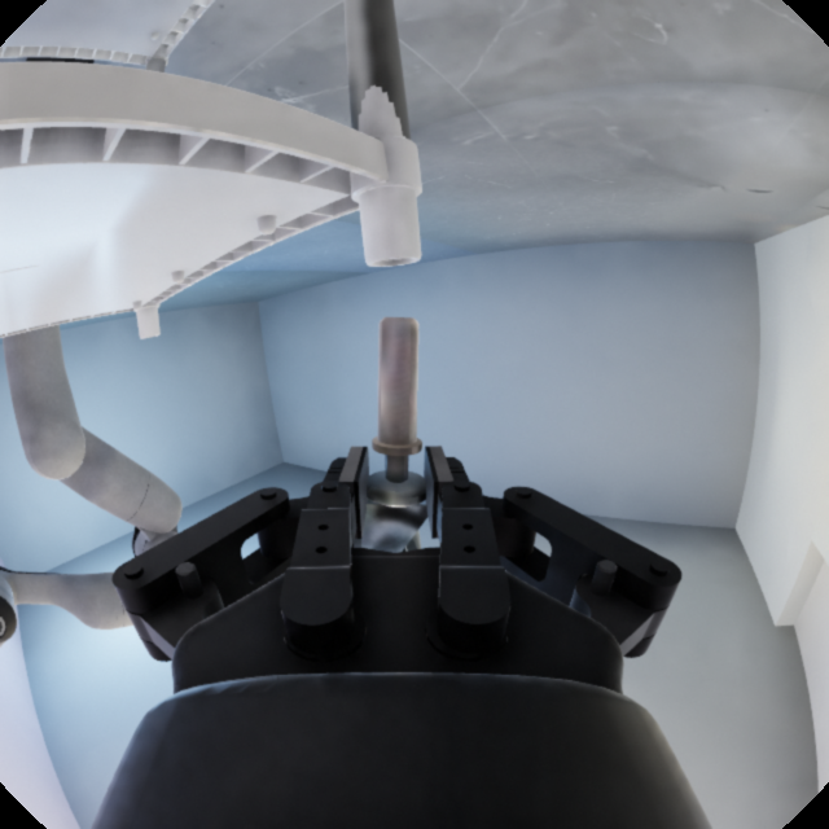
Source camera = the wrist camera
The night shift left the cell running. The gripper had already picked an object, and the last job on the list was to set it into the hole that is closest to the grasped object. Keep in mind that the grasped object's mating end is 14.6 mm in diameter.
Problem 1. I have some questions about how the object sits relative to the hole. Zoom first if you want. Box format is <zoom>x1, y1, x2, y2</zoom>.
<zoom>280, 200, 500, 420</zoom>
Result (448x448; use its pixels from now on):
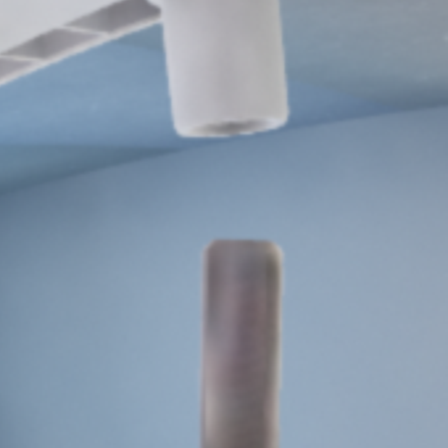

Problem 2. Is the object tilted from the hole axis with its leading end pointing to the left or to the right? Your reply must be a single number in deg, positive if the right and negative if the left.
+8

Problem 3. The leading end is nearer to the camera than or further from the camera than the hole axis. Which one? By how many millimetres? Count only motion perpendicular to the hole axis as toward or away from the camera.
Hard to tell from this view: probably between 7.0 mm nearer and 6.0 mm further. I'd look again from closer, or from another side.
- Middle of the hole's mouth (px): (231, 127)
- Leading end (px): (242, 240)
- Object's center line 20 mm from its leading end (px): (239, 350)
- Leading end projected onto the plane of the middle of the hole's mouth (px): (231, 129)
